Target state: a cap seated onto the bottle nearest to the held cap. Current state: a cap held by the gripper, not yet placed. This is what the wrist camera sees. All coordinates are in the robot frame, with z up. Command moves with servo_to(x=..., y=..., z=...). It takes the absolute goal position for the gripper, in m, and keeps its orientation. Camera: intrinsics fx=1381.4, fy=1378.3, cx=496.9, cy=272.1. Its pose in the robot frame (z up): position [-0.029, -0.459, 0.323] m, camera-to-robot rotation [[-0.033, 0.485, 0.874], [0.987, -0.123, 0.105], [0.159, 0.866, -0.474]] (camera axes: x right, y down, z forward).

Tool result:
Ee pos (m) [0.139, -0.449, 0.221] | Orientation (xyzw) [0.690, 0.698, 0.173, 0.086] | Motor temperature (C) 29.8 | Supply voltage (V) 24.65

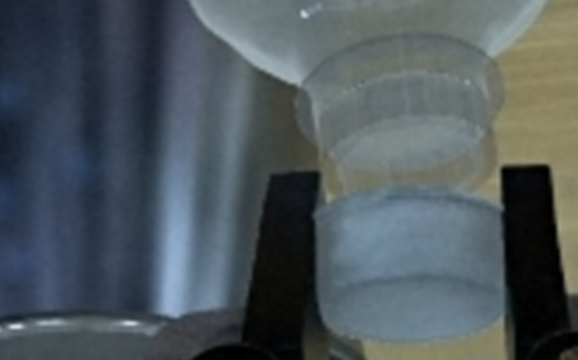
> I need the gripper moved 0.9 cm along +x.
servo_to(x=0.148, y=-0.449, z=0.221)
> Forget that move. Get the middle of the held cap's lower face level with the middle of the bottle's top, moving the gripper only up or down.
servo_to(x=0.139, y=-0.449, z=0.210)
